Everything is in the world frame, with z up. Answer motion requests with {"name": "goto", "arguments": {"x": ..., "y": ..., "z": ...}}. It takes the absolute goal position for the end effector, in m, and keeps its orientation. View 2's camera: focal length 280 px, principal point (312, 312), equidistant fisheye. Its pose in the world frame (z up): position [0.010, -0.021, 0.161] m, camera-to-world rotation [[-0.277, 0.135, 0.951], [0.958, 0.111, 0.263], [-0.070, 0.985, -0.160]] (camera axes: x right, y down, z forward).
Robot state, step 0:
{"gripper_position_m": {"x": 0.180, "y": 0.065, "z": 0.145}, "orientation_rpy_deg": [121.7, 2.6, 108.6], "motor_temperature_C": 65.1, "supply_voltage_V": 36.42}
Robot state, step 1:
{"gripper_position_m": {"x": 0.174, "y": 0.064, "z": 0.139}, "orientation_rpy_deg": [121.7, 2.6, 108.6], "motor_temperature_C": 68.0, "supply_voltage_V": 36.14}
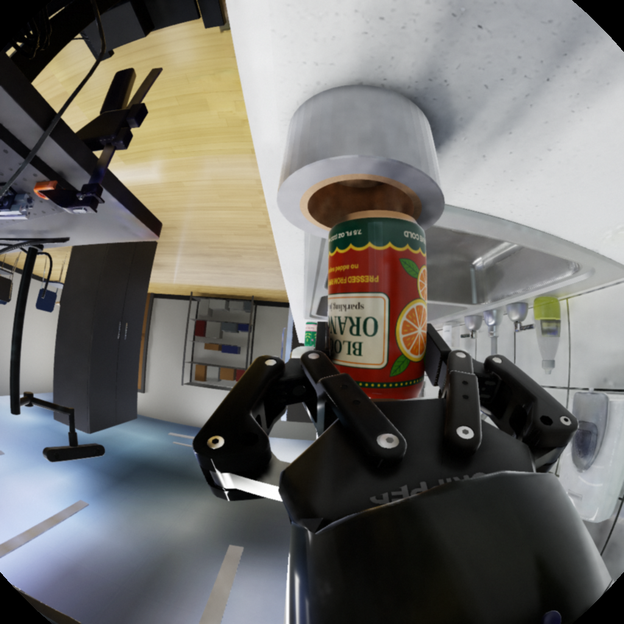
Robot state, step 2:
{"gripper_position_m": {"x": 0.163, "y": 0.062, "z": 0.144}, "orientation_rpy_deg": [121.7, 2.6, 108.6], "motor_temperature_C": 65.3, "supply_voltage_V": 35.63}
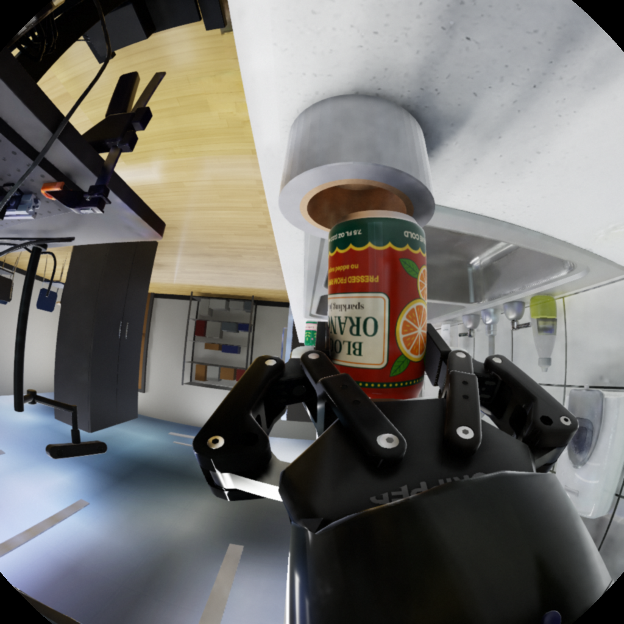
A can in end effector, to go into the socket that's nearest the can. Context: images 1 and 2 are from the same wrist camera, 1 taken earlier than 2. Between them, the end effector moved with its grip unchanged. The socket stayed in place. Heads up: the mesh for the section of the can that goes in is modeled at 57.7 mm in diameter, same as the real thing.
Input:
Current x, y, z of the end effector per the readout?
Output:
{"x": 0.163, "y": 0.062, "z": 0.144}
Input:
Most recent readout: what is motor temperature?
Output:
65.3 C
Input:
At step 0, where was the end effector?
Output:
{"x": 0.180, "y": 0.065, "z": 0.145}
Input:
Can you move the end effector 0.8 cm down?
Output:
{"name": "goto", "arguments": {"x": 0.163, "y": 0.062, "z": 0.136}}
